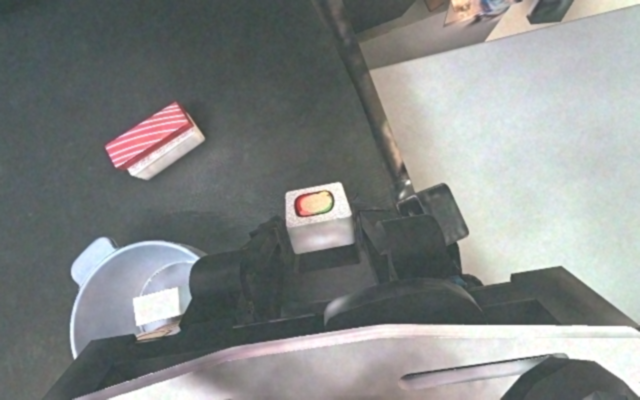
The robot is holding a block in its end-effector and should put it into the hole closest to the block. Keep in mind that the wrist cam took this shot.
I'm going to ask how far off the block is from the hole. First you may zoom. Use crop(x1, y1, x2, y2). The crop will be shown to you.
crop(250, 190, 380, 320)
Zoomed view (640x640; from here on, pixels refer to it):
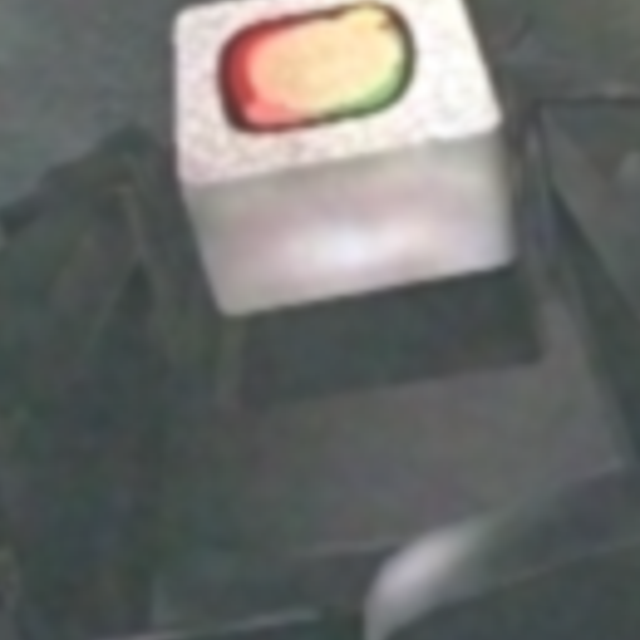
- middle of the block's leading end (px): (352, 193)
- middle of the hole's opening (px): (375, 297)
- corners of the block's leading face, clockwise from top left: (209, 133), (468, 84), (522, 264), (214, 322)
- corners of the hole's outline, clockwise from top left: (230, 246), (508, 200), (555, 359), (211, 415)
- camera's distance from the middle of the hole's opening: 18.8 cm
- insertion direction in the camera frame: [0.17, 0.92, 0.35]
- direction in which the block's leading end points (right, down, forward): [0.16, 0.81, 0.57]
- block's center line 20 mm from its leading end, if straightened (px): (325, 53)

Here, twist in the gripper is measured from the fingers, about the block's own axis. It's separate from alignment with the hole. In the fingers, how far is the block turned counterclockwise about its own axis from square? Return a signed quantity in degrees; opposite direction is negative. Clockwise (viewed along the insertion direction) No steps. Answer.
3

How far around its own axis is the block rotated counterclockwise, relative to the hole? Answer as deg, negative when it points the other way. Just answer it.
2

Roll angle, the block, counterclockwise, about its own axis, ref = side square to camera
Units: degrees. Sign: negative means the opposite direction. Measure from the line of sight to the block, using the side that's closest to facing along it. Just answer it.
-2

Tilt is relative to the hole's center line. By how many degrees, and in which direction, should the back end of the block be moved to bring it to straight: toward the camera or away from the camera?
14°, away from the camera
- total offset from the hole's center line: 0.9 mm
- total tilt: 14°
